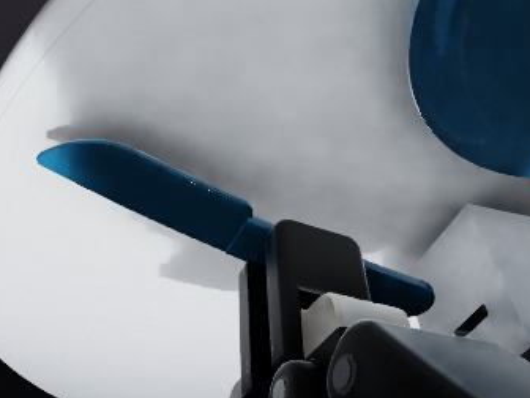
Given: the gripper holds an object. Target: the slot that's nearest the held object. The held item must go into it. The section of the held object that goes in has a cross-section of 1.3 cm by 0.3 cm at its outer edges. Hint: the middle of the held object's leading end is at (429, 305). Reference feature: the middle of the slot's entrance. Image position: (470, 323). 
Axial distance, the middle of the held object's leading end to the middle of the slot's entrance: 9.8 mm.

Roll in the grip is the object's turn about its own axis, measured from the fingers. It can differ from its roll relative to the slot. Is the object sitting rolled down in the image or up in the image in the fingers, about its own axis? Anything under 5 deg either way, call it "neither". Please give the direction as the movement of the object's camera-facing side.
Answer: neither
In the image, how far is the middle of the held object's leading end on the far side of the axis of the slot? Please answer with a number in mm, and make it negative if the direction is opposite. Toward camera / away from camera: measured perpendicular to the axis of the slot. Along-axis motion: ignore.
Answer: 6
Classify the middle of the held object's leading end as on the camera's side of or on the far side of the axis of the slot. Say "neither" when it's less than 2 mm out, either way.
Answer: Far side
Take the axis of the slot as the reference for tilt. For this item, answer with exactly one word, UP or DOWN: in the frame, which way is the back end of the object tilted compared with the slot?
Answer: UP
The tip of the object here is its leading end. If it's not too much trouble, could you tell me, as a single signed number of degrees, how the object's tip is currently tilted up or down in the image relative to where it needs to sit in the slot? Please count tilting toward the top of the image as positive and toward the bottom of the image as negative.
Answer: -11°
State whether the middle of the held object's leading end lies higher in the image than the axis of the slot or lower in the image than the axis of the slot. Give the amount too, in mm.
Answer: Higher, 4 mm
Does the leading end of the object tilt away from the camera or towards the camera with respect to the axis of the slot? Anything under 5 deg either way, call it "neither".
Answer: neither
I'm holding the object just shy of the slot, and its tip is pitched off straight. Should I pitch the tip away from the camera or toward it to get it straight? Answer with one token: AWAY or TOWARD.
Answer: AWAY
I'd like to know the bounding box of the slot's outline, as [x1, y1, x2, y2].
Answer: [453, 302, 489, 343]
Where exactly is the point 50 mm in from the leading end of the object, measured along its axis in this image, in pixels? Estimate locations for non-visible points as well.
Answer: (257, 242)
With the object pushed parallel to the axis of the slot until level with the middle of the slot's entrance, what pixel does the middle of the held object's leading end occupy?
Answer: (457, 307)
